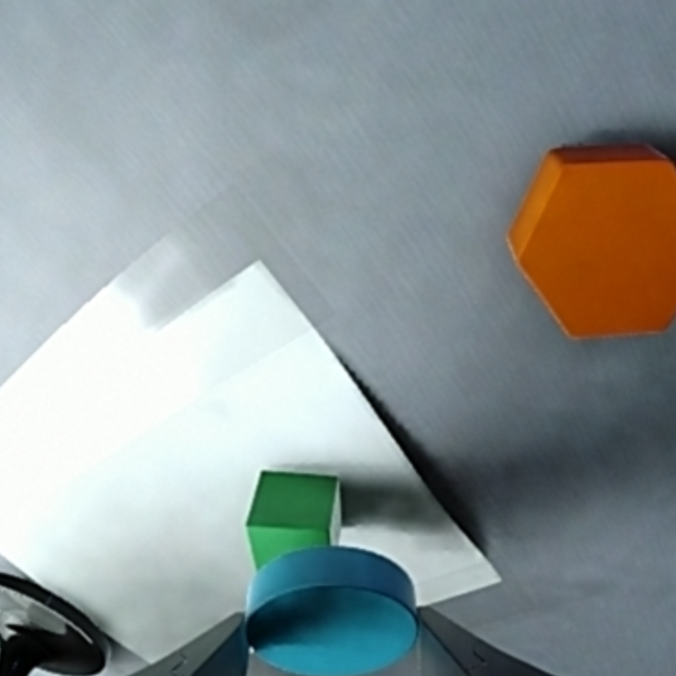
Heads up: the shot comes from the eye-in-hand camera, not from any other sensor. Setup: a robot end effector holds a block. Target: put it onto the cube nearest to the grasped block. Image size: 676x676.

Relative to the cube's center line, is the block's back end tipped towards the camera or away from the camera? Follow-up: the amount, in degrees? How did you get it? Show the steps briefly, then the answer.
If it were straight, the block would be seen about 56° from end-on
It's seen about 54° from end-on
Its back end leans 56 - 54 = 2° towards the camera, so its leading end points away from the camera
=> towards, 2°
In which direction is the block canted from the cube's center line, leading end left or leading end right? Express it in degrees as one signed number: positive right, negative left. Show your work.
Leading end at x=331, y=598
10 mm back along its center line: x=331, y=625
If it were straight, that would be at x=327, y=625
The difference has a component of 4.0 px right
At about 3.35 px/mm, that's 4.0 / 3.35 = 1.2 mm
Its back end leans asin(1.2 / 10) = 7° that way, so its leading end points left
=> -7
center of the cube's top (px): x=290, y=555
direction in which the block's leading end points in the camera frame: [0.02, -0.66, 0.75]
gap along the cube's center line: 13.4 mm
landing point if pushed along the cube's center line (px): x=336, y=564
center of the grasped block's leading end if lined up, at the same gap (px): x=283, y=589
